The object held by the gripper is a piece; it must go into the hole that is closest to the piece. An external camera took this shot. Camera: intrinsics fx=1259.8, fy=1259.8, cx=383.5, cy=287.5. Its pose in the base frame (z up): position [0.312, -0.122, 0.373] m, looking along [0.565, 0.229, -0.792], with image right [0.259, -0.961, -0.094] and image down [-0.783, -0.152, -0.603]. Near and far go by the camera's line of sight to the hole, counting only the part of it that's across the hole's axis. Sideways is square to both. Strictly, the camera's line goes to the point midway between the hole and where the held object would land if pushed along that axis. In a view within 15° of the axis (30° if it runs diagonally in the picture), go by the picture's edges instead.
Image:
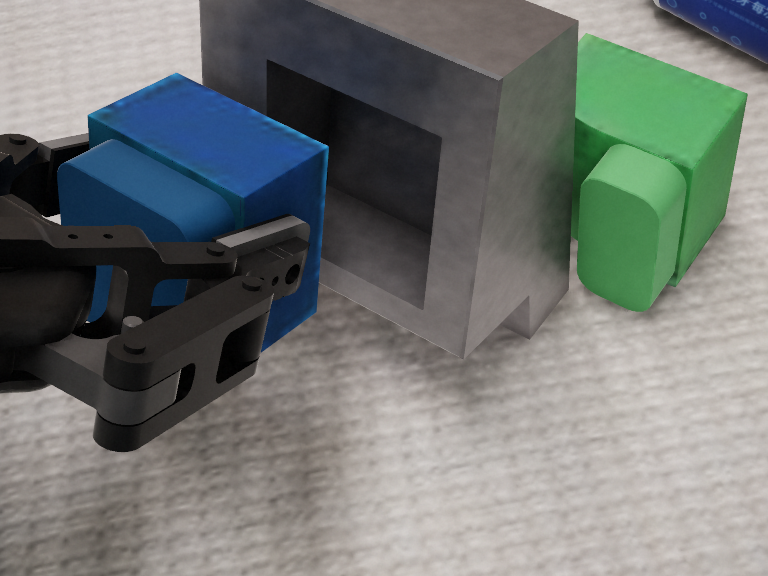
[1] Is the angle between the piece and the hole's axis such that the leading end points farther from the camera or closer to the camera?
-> farther

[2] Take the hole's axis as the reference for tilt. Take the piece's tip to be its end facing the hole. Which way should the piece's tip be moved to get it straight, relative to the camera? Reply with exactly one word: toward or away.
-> toward

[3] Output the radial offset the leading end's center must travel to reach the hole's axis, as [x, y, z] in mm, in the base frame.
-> [-8.2, -29.9, 10.7]

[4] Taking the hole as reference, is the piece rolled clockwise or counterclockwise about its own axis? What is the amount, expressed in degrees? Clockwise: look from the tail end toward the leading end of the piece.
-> 0.2° counterclockwise

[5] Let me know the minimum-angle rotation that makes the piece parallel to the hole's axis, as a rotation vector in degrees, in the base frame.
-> [-1, -3, 1]

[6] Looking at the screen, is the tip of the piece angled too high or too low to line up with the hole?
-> Too low

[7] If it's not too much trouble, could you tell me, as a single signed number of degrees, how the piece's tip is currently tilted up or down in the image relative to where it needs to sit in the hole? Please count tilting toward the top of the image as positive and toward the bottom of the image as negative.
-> -2.9°

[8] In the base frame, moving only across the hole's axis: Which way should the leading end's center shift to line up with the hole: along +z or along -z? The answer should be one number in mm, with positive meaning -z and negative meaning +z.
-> -10.7

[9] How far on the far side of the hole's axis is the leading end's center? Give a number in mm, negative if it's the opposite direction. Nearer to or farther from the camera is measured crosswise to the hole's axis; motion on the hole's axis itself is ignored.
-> 28.4
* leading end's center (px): (247, 193)
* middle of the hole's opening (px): (346, 187)
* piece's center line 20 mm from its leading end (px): (205, 219)
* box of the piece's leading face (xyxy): [176, 71, 329, 312]
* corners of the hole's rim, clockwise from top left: (266, 58), (442, 137), (423, 310), (266, 229)
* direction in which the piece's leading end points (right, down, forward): [0.60, -0.45, 0.66]
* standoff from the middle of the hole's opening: 11.2 mm
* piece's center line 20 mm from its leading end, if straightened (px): (206, 222)
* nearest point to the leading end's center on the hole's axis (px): (324, 203)
